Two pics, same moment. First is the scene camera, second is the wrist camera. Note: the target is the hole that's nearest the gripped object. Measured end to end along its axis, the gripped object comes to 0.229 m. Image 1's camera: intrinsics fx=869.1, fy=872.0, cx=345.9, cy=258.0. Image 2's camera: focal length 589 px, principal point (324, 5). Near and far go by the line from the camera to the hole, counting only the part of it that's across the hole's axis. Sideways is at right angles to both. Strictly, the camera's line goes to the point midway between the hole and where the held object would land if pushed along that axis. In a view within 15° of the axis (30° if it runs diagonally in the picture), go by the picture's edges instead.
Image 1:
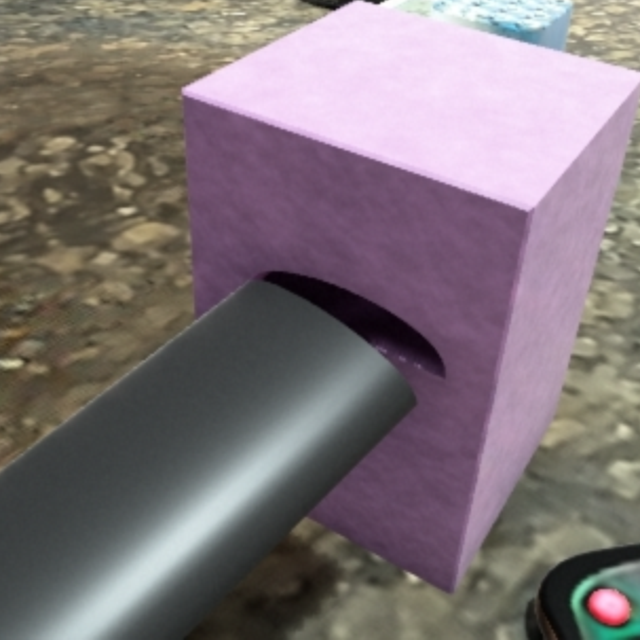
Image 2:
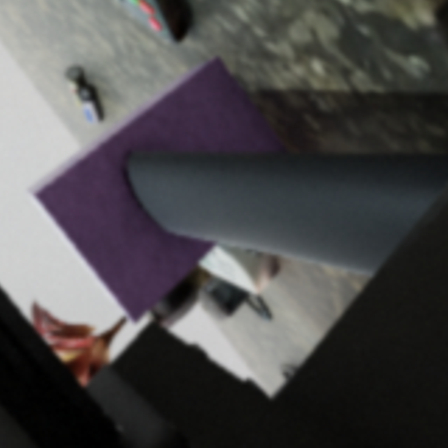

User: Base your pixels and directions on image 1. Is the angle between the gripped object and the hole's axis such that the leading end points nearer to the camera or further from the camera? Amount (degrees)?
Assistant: Nearer, 14°

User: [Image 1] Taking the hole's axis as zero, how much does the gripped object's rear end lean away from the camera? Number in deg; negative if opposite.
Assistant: 14

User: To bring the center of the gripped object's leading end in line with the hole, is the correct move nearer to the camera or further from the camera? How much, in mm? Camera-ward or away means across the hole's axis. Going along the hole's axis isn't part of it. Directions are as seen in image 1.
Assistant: Further, 0.5 mm
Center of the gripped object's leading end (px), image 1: (324, 326)
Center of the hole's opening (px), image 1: (341, 311)
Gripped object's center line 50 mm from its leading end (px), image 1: (65, 544)
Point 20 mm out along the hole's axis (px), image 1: (272, 379)
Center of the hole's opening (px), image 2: (149, 197)
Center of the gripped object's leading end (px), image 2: (151, 199)
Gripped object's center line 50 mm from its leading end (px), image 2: (225, 210)
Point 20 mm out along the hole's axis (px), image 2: (162, 200)
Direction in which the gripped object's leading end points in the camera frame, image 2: [-0.68, 0.17, 0.72]
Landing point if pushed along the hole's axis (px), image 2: (148, 198)
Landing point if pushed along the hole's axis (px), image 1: (342, 308)
